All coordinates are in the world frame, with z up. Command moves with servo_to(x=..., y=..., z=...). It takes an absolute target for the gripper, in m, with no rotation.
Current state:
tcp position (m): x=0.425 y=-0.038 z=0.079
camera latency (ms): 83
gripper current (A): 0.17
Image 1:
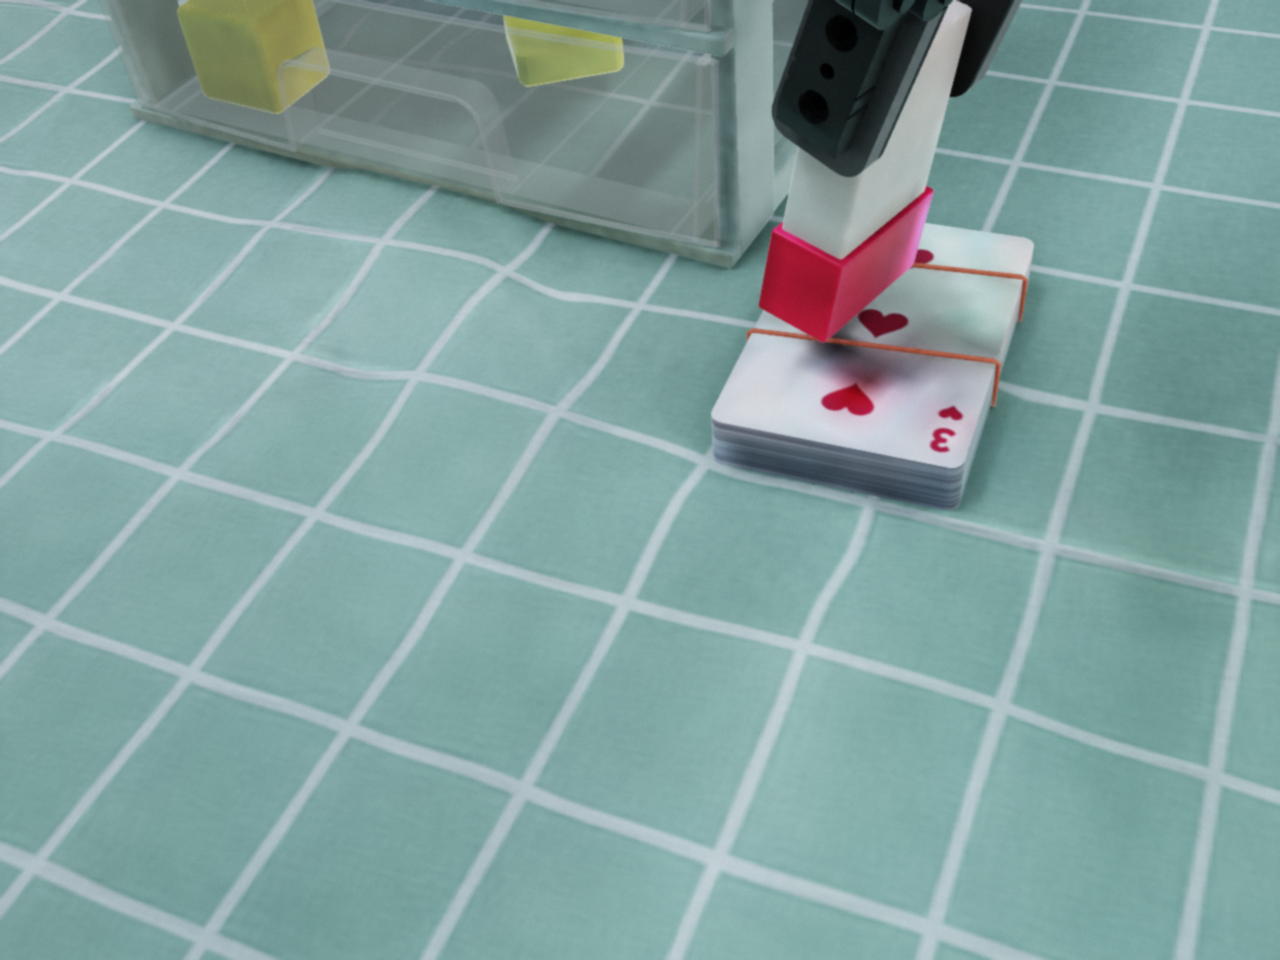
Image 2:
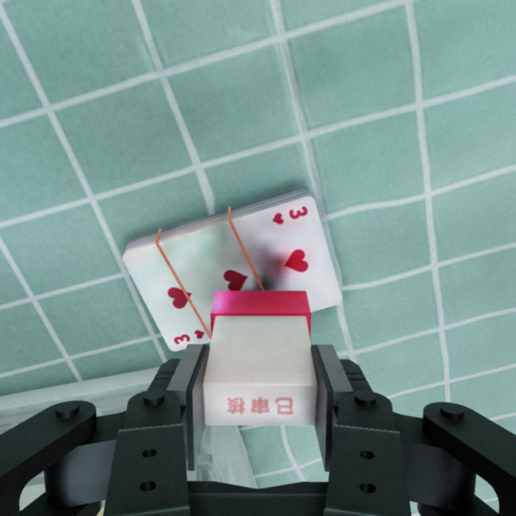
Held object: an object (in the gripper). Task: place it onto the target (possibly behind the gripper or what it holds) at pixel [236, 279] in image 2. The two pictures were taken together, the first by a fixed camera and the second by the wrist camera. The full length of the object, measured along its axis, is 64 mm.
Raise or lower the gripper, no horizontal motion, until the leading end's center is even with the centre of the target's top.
servo_to(x=0.425, y=-0.038, z=0.064)
